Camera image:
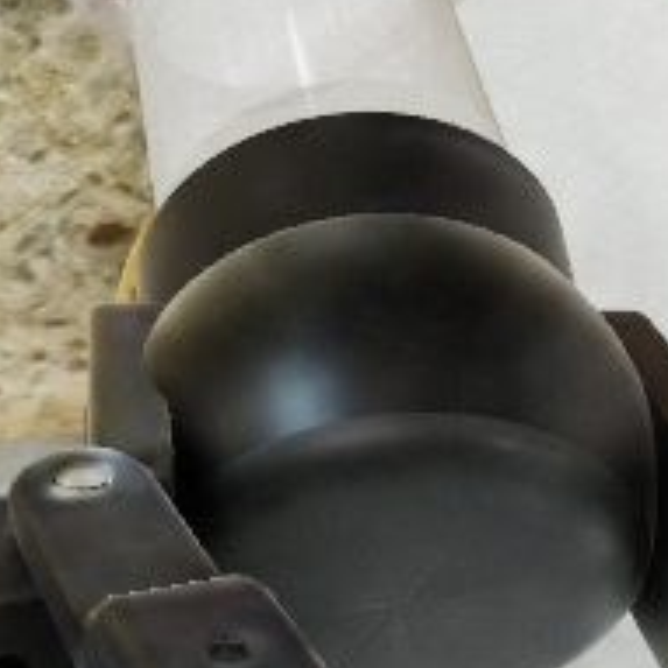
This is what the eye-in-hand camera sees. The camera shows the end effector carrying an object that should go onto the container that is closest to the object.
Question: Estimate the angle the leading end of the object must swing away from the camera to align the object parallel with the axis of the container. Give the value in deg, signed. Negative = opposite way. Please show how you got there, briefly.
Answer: Leading end at [347, 274]
30 mm back along its center line: [380, 488]
If it were straight, that would be at [403, 497]
The difference has a component of 12.1 px closer to the camera
At about 5.72 px/mm, that's 12.1 / 5.72 = 2.1 mm
Its tail end leans asin(2.1 / 30) = 4° that way, so its leading end points farther from the camera
So: -4

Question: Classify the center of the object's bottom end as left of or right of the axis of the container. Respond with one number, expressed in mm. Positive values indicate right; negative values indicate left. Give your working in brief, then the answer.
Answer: Leading end at [347, 274], container at [336, 214]
Gap along the axis ≈ 9.8 mm
Pushed straight on, it lands at [332, 213]
Its miss has a component of 3.6 px left
Scale that way ≈ 8.61 px/mm
Offset = 3.6 / 8.61 = 0.4 mm
So: -0.4

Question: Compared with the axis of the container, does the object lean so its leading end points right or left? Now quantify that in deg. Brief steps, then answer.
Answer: Leading end at [347, 274]
30 mm back along its center line: [380, 488]
If it were straight, that would be at [403, 497]
The difference has a component of 20.0 px left
At about 10.22 px/mm, that's 20.0 / 10.22 = 2.0 mm
Its tail end leans asin(2.0 / 30) = 4° that way, so its leading end points right
So: Right, 4 degrees
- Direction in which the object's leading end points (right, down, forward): [0.01, -0.65, 0.76]
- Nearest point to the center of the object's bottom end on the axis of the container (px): [352, 275]
